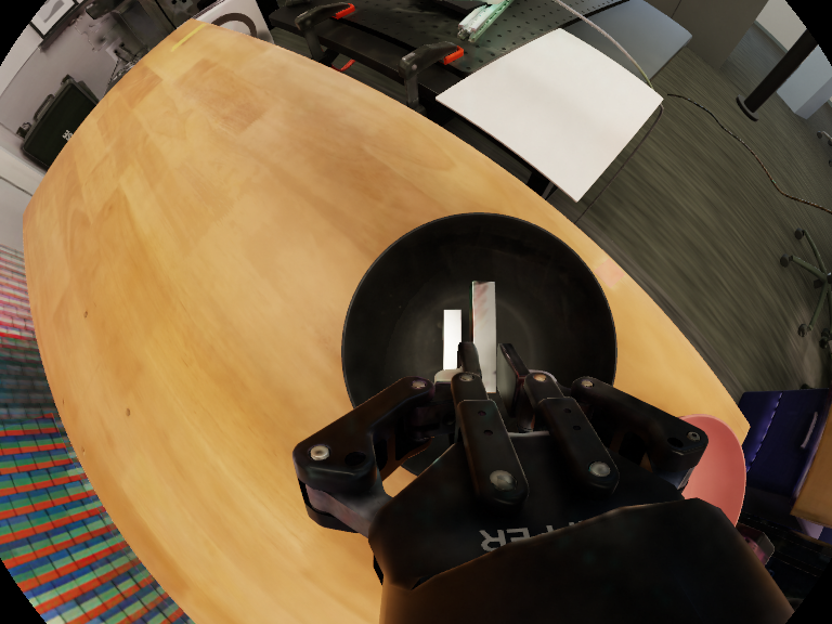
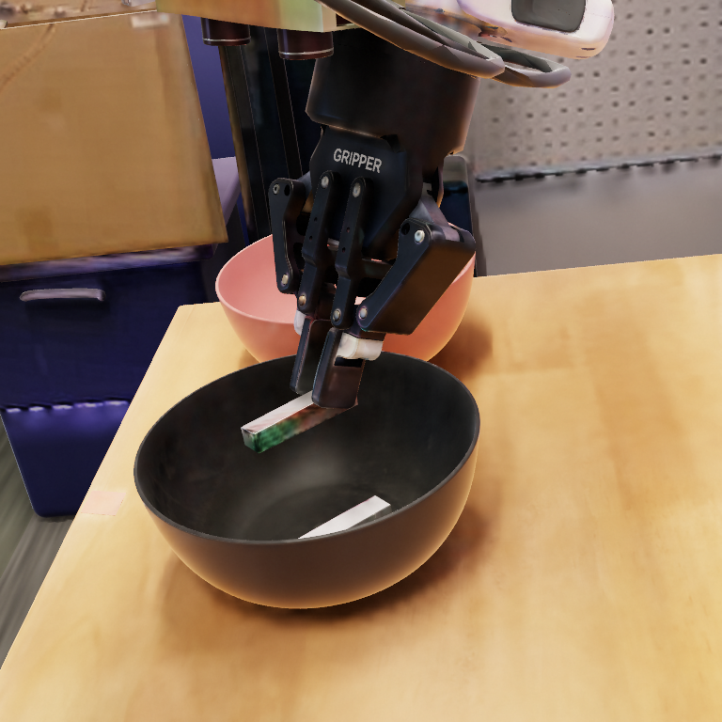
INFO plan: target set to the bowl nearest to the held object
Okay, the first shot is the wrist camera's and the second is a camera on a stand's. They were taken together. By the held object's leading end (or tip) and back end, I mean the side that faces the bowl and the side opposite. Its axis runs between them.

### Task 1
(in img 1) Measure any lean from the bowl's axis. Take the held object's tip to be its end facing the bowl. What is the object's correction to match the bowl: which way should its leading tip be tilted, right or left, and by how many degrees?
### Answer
Right, 1.9 degrees
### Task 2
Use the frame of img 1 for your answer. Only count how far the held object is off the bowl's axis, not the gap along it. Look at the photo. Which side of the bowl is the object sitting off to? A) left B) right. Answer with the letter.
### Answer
A
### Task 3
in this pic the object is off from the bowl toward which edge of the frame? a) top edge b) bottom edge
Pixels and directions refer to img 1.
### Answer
a
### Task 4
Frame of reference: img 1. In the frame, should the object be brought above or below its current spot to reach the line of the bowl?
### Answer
Below
